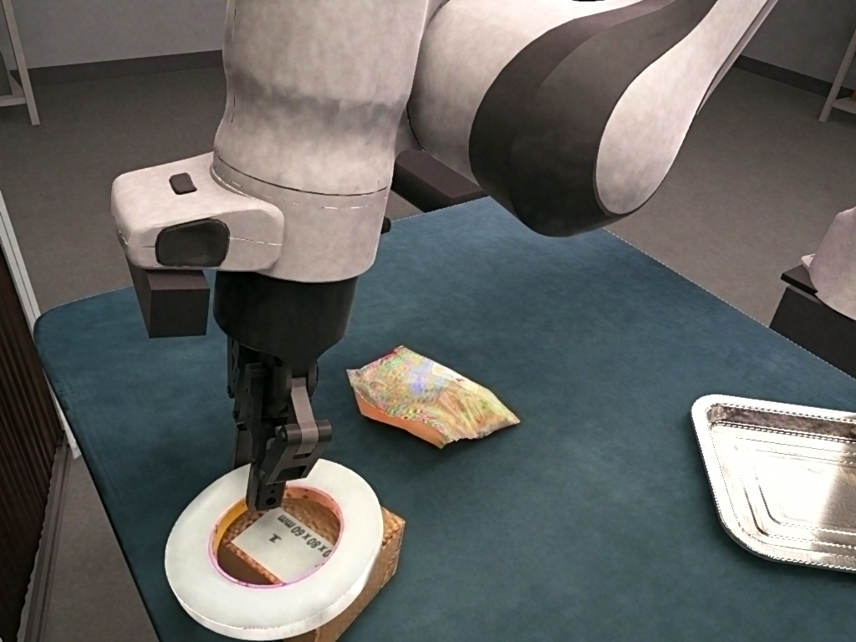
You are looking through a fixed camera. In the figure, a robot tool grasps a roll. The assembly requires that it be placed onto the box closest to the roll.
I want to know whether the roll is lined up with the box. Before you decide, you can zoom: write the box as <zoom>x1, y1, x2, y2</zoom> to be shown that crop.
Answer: <zoom>60, 142, 560, 642</zoom>
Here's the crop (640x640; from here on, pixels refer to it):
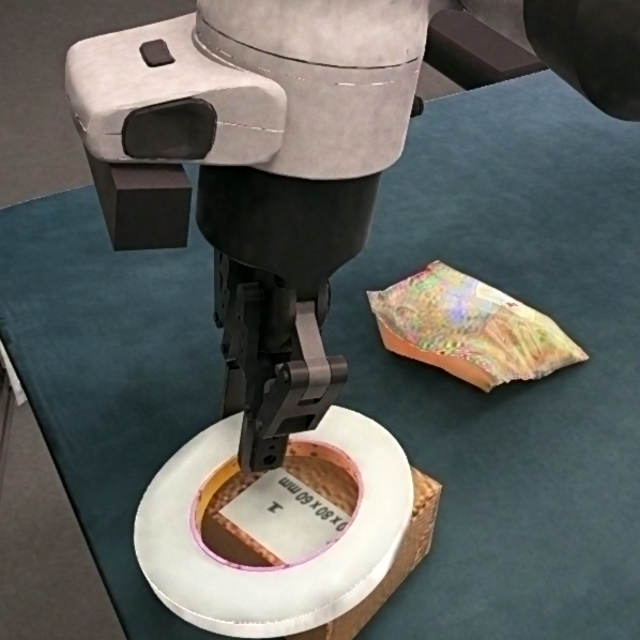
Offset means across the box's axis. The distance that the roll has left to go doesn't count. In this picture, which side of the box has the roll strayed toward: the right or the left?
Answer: It has strayed toward the left.
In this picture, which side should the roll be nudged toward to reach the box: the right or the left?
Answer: It should be nudged toward the right.
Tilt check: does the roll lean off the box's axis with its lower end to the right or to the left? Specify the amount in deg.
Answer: Right, 4.0°
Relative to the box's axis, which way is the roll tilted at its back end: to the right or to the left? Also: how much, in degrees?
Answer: Left, 4.0°
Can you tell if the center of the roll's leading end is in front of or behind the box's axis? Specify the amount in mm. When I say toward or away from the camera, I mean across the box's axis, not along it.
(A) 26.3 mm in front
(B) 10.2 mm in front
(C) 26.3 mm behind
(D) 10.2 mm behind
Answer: A
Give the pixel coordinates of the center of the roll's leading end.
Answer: [282, 513]
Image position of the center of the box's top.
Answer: [302, 482]
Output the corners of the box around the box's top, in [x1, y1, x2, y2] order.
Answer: [157, 383, 443, 608]
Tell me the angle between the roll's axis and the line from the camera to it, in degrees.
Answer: 39.1°
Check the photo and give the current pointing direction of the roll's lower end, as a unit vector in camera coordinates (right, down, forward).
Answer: [-0.01, 0.82, 0.57]
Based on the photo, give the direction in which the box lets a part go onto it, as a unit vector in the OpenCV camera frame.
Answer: [-0.08, 0.81, 0.58]
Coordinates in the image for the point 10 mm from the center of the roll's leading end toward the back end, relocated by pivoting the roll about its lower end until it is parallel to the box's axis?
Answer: [281, 499]
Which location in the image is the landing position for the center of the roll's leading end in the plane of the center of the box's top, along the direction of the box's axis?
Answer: [283, 529]
